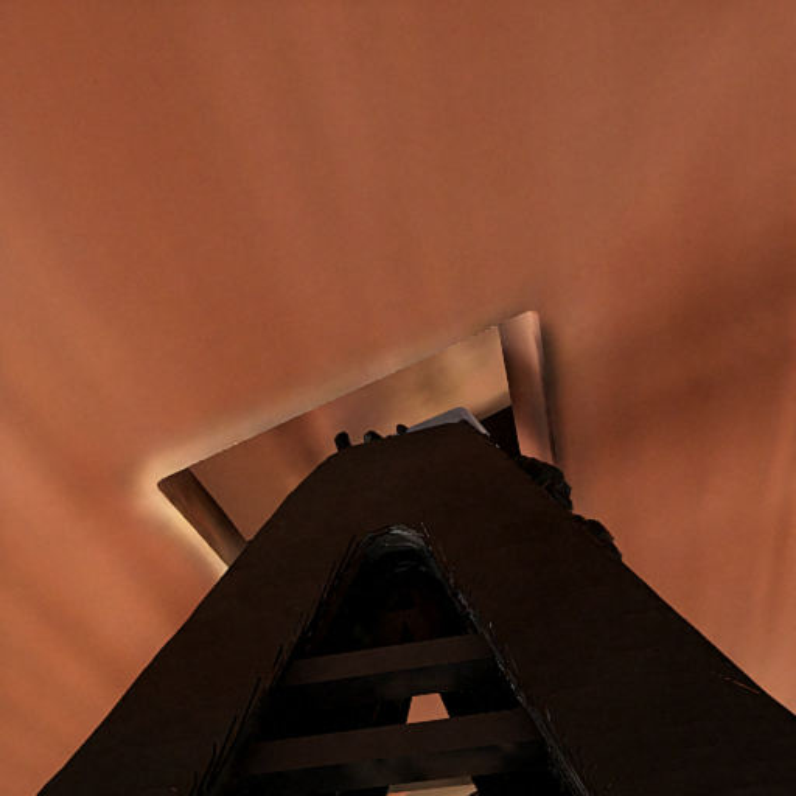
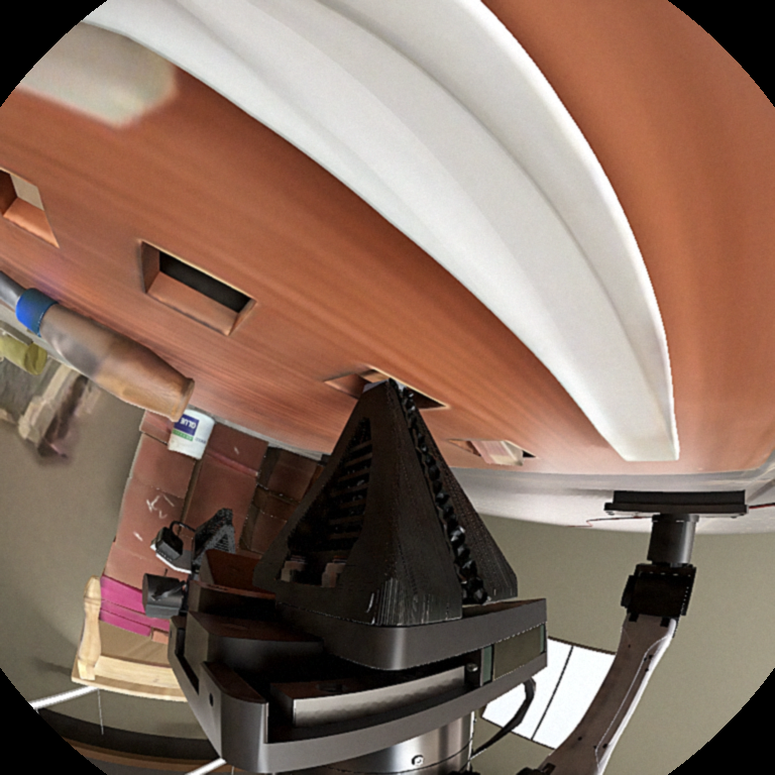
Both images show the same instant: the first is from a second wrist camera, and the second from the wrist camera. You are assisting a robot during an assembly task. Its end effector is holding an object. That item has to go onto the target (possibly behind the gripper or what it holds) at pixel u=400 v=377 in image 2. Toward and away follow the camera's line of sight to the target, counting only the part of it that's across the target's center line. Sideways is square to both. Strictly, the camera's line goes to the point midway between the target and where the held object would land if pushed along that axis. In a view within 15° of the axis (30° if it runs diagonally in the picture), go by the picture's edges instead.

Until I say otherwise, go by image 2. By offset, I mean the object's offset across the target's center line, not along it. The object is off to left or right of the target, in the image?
Left
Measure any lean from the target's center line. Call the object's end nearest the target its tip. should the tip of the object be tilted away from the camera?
no
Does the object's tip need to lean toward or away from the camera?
It needs to lean toward the camera.
